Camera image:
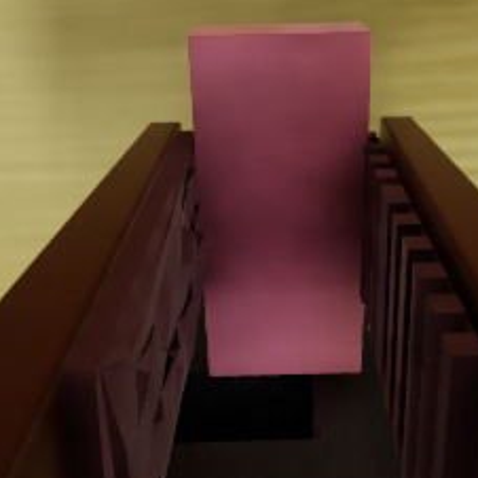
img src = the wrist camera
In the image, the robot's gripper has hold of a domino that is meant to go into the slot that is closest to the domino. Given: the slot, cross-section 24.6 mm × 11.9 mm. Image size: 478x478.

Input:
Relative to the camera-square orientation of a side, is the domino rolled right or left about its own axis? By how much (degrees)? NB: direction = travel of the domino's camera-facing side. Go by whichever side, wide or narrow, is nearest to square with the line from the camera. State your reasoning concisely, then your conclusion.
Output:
Across its leading end, its midline runs from (211, 358) to (357, 354)
Square to the camera, that would run from (211, 357) to (357, 355)
So it's rolled about 2° right
=> 2° right
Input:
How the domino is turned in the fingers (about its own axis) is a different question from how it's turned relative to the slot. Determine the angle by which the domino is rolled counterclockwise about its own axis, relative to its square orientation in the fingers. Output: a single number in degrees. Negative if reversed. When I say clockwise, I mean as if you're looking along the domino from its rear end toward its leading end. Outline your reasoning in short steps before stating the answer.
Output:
Across its leading end, its midline runs from (211, 358) to (357, 354)
Square in the fingers, that would run from (211, 357) to (357, 355)
So it's rolled about 1° counterclockwise
=> 1
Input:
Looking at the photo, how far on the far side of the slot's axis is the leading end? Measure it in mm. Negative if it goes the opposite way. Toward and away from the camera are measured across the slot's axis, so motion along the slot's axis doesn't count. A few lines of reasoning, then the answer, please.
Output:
Leading end at (284, 356), slot at (222, 404)
Gap along the axis ≈ 2.0 mm
Pushed straight in, it lands at (284, 368)
Its miss has a component of 31.9 px farther from the camera
Scale that way ≈ 5.46 px/mm
Offset = 31.9 / 5.46 = 5.8 mm
=> 5.8
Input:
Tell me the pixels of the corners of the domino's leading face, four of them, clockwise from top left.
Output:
(213, 340), (353, 337), (361, 373), (209, 377)
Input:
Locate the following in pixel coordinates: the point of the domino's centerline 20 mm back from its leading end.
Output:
(282, 226)
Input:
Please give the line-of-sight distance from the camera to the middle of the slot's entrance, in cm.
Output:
8.5 cm
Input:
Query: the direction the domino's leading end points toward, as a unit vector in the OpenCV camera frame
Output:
[0.02, 0.95, 0.31]
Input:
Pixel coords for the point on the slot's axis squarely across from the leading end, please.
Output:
(221, 391)
